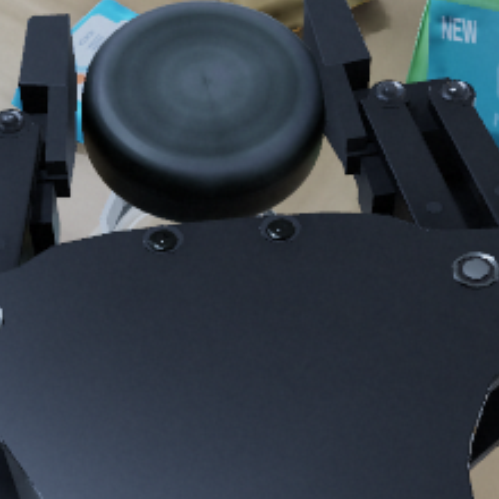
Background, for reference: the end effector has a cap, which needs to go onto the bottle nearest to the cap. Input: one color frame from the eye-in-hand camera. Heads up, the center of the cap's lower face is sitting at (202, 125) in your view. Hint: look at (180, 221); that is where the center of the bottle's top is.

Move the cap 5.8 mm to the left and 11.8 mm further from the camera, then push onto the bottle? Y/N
No. Swing the cap's tail end 4° to the left, pivoting on its leading end. Then make that move, and slide it straight on.

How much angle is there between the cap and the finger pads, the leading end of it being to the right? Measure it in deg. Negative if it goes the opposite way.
-1
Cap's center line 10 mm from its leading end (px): (205, 91)
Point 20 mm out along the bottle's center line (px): (175, 175)
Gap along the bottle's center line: 55.0 mm
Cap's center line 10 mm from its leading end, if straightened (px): (200, 92)
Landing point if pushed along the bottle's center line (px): (211, 264)
